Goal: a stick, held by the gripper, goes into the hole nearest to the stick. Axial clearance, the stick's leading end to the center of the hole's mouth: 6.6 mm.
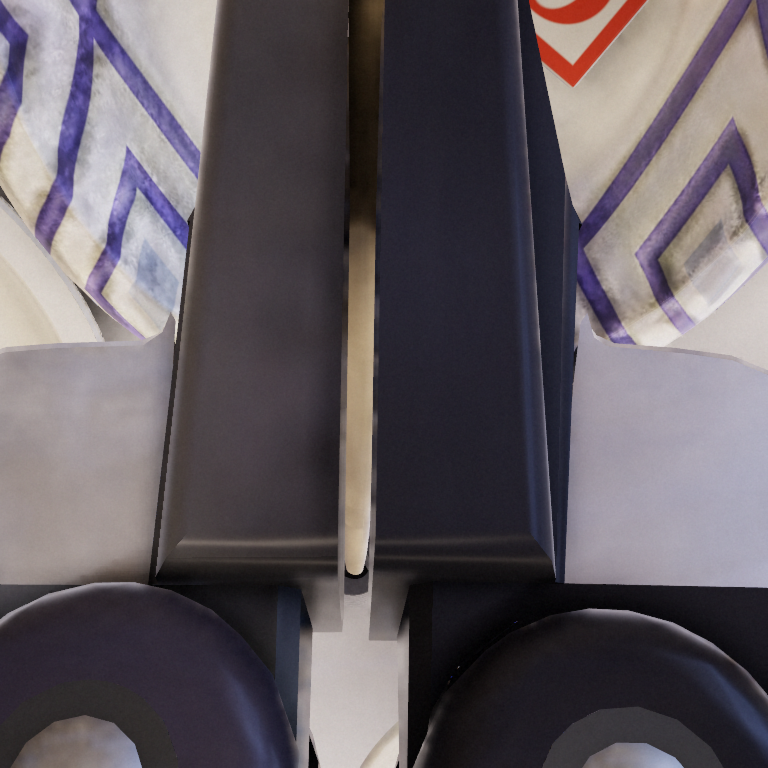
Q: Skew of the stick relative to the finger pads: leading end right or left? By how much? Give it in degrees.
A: 0.2° left
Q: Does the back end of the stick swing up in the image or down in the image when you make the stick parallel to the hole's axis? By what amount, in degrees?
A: 0.7° up
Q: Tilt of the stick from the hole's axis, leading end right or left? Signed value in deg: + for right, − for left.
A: 0.0
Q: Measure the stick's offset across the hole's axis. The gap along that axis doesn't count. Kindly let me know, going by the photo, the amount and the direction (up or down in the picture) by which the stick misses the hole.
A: Down, 2.4 mm
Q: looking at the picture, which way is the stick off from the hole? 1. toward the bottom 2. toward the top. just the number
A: 1
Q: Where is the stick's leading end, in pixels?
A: (354, 568)
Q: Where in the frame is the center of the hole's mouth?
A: (353, 563)
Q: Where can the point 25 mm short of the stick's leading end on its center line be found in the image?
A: (355, 547)
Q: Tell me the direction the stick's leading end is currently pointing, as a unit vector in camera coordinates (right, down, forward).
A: [-0.04, 0.37, 0.93]
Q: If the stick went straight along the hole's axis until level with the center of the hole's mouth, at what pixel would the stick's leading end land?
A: (354, 573)
